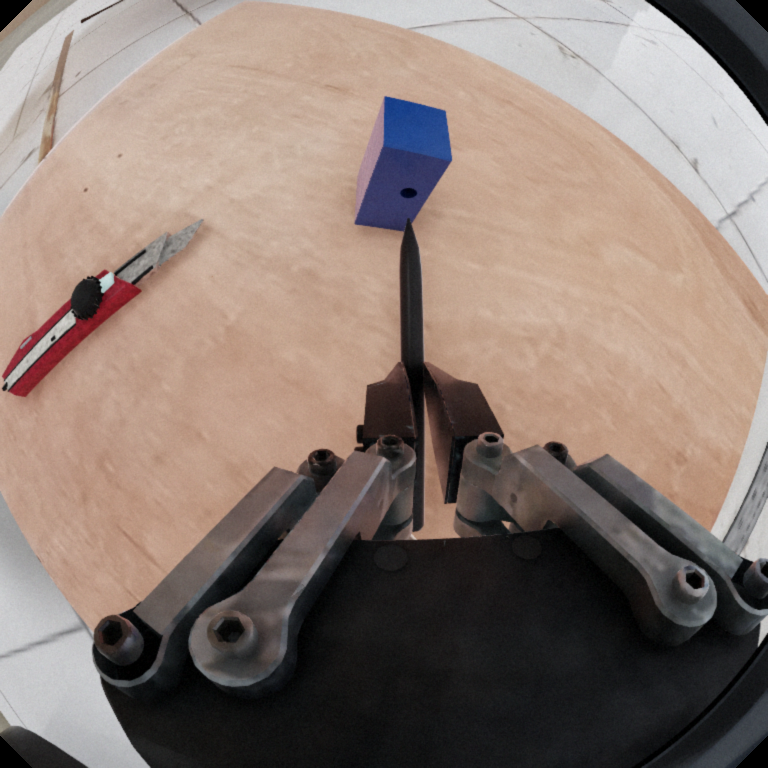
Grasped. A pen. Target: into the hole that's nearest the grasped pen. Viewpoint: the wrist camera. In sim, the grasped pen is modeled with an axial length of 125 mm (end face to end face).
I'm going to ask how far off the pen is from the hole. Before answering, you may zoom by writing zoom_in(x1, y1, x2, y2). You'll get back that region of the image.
zoom_in(330, 150, 470, 290)
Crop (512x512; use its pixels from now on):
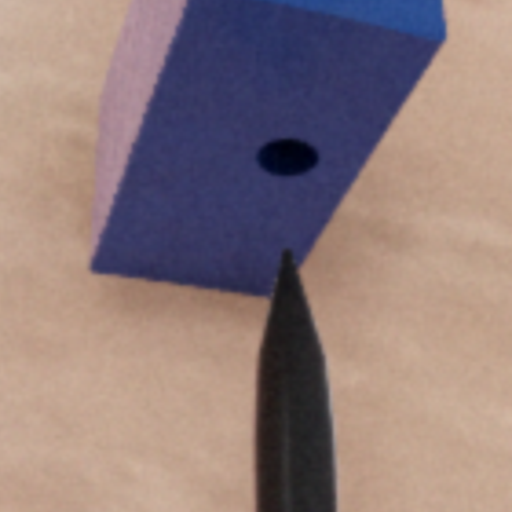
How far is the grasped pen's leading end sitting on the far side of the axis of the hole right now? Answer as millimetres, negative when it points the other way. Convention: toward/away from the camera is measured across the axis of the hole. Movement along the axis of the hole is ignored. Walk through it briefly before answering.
Leading end at (287, 250), hole at (287, 157)
Gap along the axis ≈ 15.2 mm
Pushed straight in, it lands at (285, 148)
Its miss has a component of 9.3 px toward the camera
Scale that way ≈ 5.08 px/mm
Offset = 9.3 / 5.08 = 1.8 mm
Final answer: -1.8
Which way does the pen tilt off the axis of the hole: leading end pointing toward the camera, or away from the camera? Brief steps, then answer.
If it were straight, the pen would be seen about 55° from end-on
It's seen about 62° from end-on
Its back end leans 62 - 55 = 7° away from the camera, so its leading end points toward the camera
Final answer: toward
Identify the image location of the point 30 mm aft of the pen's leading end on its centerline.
(295, 497)
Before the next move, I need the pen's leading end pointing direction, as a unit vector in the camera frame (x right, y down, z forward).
[-0.01, -1.00, 0.03]
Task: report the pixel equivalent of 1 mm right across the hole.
8.4
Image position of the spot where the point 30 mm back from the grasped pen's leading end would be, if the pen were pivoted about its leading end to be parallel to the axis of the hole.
(291, 485)
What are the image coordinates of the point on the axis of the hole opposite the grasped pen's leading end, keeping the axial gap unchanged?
(289, 259)
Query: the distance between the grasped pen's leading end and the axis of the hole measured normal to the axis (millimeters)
1.8 mm
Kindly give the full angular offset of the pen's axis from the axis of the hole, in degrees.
7 degrees
